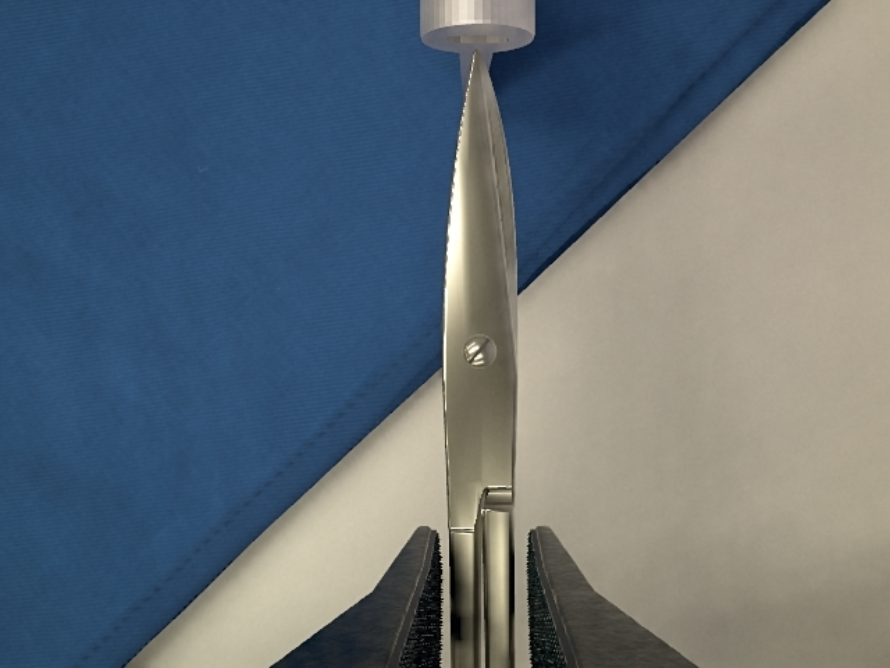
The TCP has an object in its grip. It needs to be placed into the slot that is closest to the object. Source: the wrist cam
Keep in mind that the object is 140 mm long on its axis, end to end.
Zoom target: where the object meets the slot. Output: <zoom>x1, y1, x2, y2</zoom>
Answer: <zoom>360, 10, 590, 240</zoom>
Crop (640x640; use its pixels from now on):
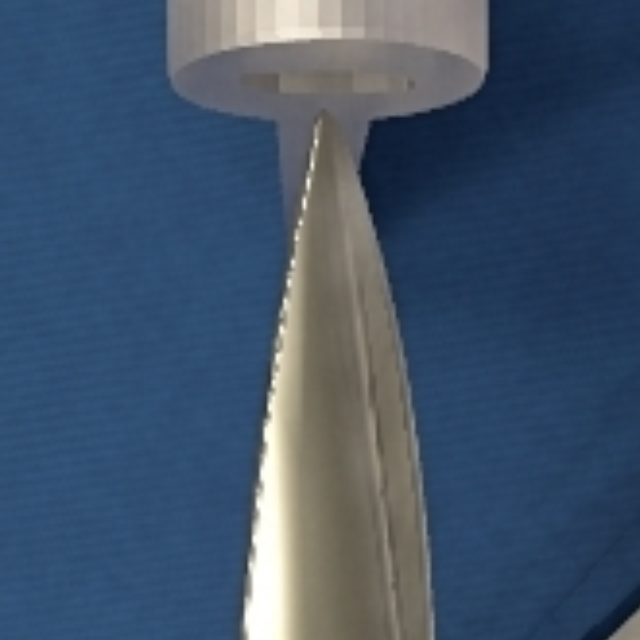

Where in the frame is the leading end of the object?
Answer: x=328, y=113

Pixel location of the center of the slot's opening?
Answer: x=327, y=82

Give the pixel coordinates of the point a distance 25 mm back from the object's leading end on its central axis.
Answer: x=333, y=557

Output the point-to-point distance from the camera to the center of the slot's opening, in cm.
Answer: 16.2 cm

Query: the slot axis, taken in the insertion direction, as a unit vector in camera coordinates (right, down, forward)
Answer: [-0.01, -1.00, -0.03]

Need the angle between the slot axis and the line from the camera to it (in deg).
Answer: 75.3°

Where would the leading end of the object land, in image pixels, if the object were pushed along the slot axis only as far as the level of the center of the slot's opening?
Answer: x=328, y=82

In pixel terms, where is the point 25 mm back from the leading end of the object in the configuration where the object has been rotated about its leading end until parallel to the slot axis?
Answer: x=330, y=563

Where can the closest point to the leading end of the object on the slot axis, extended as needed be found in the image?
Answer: x=327, y=113

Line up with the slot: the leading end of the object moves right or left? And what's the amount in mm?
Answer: 0 mm

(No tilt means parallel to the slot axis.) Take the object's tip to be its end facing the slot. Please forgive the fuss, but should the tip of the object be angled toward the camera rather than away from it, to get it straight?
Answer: Yes
